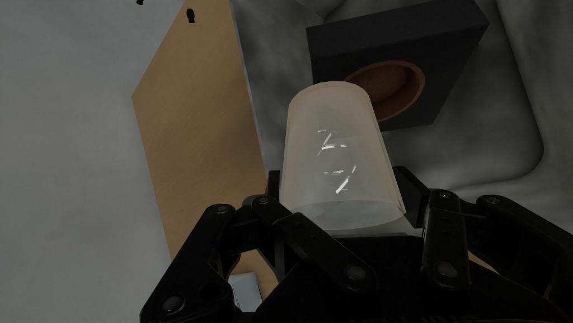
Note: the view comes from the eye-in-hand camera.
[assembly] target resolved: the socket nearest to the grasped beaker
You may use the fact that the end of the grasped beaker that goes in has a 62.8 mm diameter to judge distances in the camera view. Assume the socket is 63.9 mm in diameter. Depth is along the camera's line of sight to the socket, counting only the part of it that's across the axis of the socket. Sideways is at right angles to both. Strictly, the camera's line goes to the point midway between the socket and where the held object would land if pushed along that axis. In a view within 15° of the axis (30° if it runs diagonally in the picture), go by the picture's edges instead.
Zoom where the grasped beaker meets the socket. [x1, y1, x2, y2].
[200, 0, 500, 300]
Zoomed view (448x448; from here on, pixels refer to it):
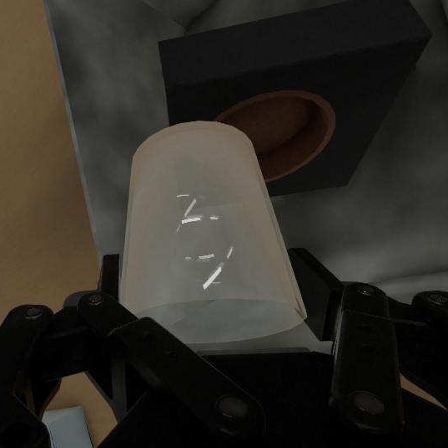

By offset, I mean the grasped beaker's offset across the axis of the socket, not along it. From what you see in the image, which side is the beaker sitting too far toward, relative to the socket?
The left

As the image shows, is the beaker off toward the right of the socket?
No

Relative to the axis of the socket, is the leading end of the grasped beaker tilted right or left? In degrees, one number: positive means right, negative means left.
+3.5

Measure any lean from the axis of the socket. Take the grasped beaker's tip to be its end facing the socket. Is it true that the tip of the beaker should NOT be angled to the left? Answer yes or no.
no

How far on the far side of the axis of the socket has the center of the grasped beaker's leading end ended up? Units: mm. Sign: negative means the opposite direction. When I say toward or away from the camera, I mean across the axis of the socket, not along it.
-16.4

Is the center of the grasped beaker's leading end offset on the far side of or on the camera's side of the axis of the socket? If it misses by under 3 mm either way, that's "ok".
camera's side
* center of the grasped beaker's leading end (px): (191, 164)
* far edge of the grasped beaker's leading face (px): (203, 195)
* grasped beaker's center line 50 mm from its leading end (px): (201, 257)
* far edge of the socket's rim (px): (265, 179)
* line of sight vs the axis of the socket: 52.6 degrees
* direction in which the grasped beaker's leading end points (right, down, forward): [-0.01, -0.90, 0.44]
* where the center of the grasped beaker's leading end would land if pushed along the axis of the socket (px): (188, 146)
